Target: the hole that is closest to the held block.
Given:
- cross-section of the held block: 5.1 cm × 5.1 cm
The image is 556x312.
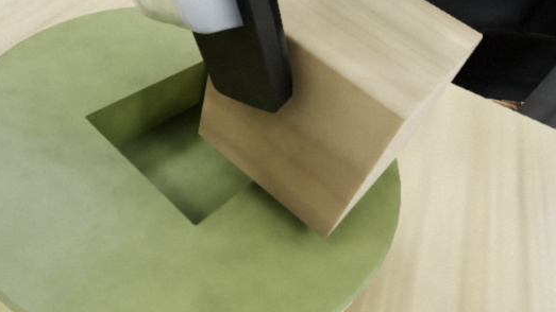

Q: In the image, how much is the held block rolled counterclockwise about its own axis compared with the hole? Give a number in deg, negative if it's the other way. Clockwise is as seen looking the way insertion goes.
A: 2

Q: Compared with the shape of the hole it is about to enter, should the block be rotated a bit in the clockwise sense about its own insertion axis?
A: Yes

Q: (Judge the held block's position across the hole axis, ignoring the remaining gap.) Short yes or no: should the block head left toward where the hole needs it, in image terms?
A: Yes

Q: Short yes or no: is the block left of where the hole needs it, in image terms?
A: No

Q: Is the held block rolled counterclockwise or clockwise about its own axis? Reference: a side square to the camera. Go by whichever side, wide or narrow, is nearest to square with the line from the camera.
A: Clockwise

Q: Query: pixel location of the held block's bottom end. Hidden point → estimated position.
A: [305, 143]

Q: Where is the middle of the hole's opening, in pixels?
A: [201, 129]

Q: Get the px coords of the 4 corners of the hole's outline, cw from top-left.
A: [83, 116], [205, 59], [305, 140], [195, 226]

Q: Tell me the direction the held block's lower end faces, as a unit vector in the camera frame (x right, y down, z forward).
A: [-0.25, 0.65, 0.72]

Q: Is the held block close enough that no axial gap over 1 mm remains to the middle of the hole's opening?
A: No

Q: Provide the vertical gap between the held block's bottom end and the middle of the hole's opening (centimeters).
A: 0.5 cm

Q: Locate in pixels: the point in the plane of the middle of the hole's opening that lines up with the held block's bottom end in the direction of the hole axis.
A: [301, 153]

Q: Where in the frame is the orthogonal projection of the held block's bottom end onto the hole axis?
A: [203, 118]
